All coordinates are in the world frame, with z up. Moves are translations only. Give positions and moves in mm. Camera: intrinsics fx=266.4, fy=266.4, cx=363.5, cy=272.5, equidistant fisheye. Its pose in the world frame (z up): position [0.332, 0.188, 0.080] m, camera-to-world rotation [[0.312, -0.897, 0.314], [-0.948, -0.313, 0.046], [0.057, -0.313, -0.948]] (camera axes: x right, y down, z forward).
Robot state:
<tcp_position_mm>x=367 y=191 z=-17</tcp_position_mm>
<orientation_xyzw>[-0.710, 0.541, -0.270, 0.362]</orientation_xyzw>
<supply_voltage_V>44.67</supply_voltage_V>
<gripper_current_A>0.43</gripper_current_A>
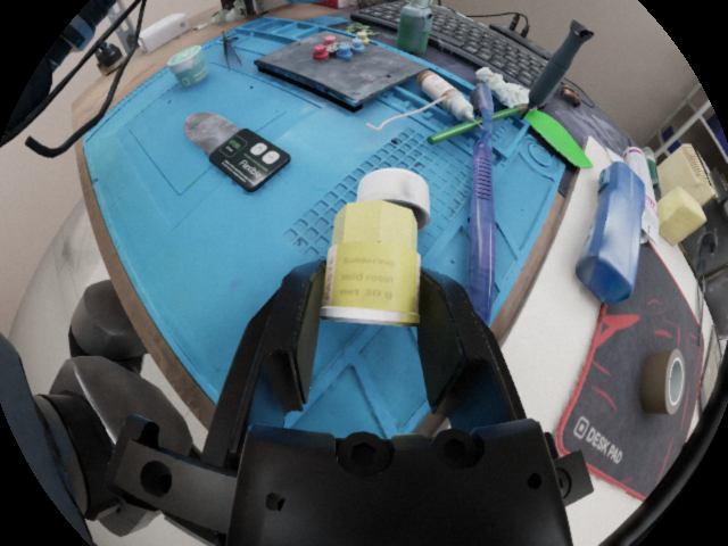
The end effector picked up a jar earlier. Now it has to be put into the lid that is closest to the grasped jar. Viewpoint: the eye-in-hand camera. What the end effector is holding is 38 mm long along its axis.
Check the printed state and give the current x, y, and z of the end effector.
x=367 y=191 z=-17

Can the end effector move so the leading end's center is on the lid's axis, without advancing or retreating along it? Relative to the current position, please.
x=2 y=-8 z=-21

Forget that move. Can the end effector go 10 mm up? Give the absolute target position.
x=367 y=191 z=-7
